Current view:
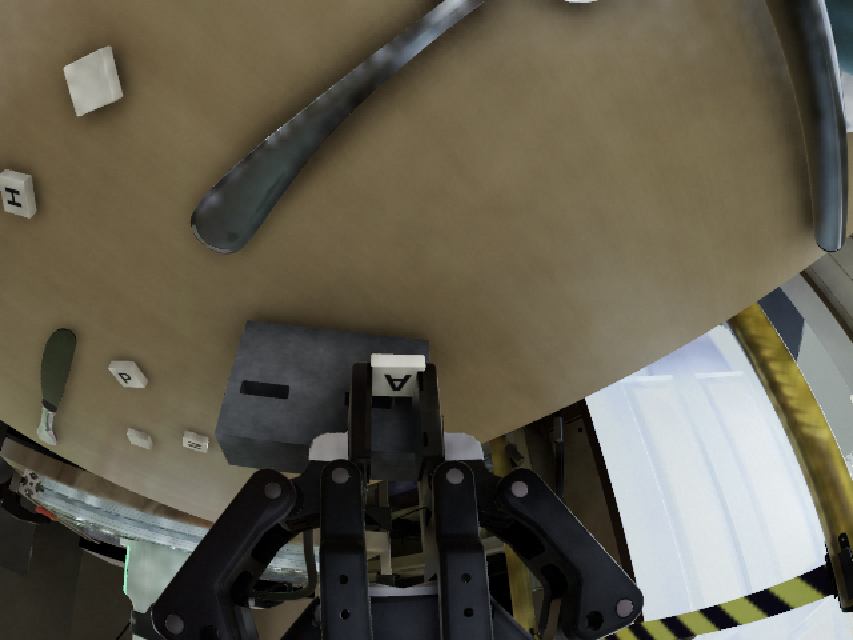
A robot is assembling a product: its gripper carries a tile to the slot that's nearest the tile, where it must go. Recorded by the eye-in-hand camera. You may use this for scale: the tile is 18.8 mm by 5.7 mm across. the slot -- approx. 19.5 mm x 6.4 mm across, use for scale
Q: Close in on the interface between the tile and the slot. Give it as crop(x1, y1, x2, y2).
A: crop(310, 310, 470, 470)
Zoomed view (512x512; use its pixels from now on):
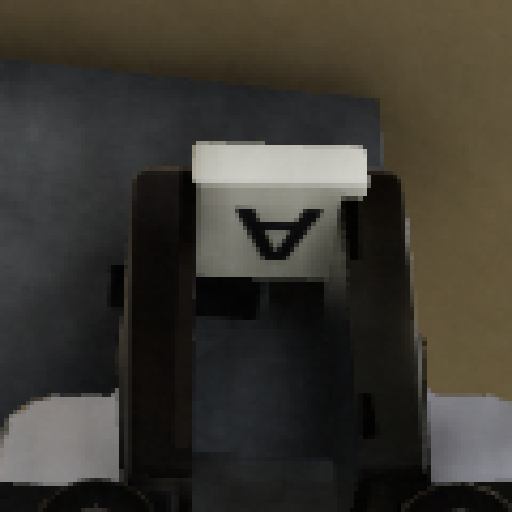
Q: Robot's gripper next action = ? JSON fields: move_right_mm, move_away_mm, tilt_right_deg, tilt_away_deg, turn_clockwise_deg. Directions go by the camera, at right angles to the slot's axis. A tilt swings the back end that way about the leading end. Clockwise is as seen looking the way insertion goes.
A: {"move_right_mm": -8.8, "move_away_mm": -2.7, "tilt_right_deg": 6, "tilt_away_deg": 1, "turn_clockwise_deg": 0}
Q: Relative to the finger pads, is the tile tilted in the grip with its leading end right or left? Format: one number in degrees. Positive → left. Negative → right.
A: 0
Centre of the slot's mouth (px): (188, 292)
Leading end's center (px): (271, 260)
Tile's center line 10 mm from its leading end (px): (276, 211)
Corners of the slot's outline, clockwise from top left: (109, 263), (266, 277), (267, 321), (106, 307)
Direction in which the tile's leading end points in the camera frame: [-0.11, 0.70, 0.71]
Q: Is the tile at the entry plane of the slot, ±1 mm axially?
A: No
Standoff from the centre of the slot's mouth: 7 mm
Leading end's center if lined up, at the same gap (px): (194, 260)
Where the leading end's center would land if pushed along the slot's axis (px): (262, 292)
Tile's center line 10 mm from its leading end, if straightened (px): (286, 211)
